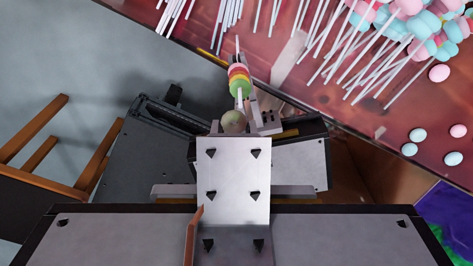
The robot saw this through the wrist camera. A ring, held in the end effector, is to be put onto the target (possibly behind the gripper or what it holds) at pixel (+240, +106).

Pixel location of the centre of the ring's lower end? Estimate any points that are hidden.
(234, 119)
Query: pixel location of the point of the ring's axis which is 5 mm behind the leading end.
(234, 123)
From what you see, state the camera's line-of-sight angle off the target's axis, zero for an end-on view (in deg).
29°
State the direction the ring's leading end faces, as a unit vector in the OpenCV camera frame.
[0.00, -0.56, 0.83]
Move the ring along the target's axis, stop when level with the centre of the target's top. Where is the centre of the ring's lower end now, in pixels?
(234, 107)
